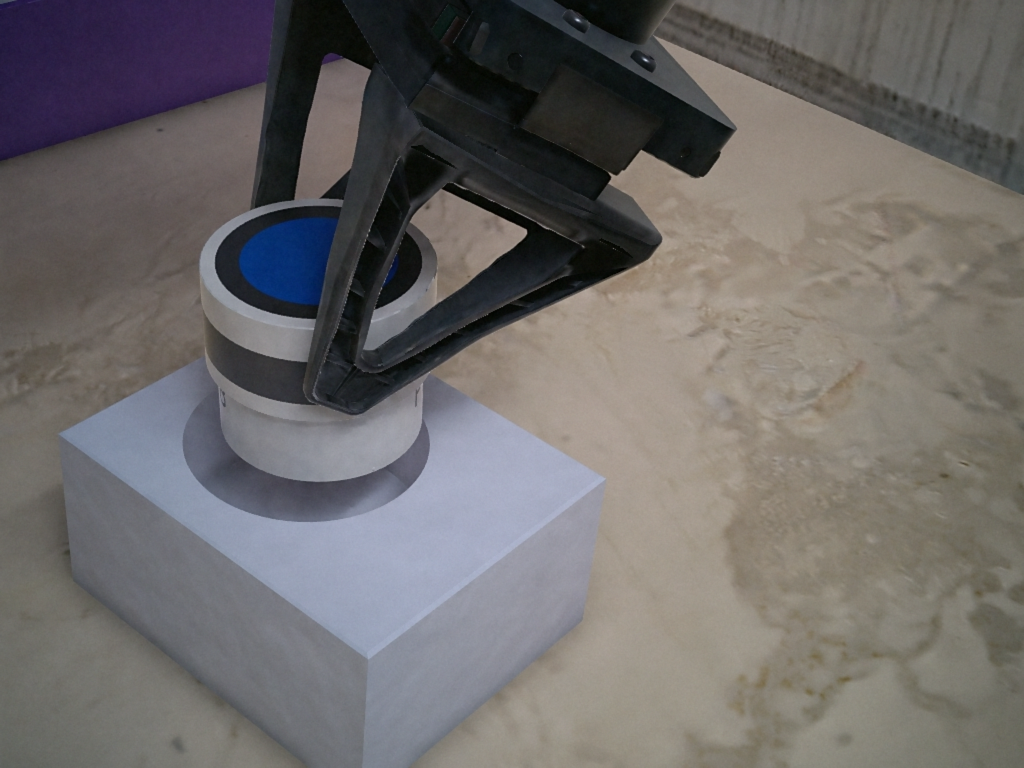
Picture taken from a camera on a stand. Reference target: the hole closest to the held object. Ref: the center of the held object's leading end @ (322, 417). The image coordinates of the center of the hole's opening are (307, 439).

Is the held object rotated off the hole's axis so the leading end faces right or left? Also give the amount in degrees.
Right, 2 degrees
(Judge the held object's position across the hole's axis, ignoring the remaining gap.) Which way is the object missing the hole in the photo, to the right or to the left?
It's missing it to the right.
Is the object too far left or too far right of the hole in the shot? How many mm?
Right, 3 mm
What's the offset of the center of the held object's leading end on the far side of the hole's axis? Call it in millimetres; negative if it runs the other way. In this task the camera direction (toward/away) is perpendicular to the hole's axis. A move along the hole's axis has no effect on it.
5
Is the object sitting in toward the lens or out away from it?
out
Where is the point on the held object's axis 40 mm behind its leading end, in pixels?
(319, 282)
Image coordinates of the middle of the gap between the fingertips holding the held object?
(299, 323)
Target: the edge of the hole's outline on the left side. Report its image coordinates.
(182, 436)
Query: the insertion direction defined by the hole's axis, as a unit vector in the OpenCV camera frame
[-0.09, 0.79, 0.60]
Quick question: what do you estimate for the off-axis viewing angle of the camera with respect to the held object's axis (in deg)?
51 degrees
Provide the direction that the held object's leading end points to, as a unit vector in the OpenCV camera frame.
[-0.06, 0.79, 0.61]
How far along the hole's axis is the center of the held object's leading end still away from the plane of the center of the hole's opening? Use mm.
3 mm
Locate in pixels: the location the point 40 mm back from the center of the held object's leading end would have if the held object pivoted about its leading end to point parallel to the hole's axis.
(325, 282)
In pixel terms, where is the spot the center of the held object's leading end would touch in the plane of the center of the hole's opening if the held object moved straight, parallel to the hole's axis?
(321, 425)
